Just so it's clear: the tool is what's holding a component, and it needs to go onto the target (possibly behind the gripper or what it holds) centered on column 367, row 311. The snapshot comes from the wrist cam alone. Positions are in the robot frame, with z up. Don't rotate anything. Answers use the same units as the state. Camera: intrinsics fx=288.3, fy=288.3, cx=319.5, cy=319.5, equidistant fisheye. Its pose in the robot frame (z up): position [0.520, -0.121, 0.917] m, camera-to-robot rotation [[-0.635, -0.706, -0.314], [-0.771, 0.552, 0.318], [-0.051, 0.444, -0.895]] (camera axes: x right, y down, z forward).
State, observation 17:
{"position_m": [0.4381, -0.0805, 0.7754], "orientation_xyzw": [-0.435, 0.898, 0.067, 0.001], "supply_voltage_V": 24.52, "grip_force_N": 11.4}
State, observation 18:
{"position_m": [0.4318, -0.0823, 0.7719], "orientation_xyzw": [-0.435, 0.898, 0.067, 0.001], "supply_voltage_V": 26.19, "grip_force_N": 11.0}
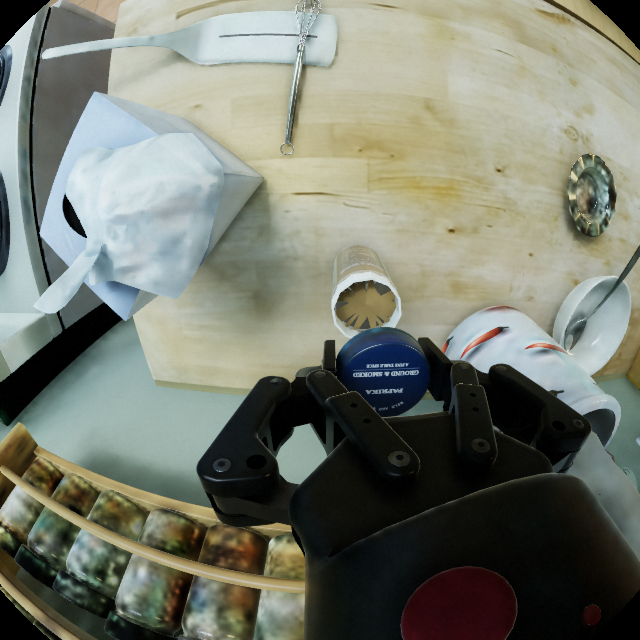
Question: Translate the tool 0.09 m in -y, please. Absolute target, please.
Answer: [0.4318, -0.1723, 0.7719]
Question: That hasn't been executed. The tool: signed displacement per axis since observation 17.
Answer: [-0.0063, -0.0018, -0.0035]
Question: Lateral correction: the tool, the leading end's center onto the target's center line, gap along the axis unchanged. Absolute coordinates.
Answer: [0.4491, -0.0896, 0.7719]
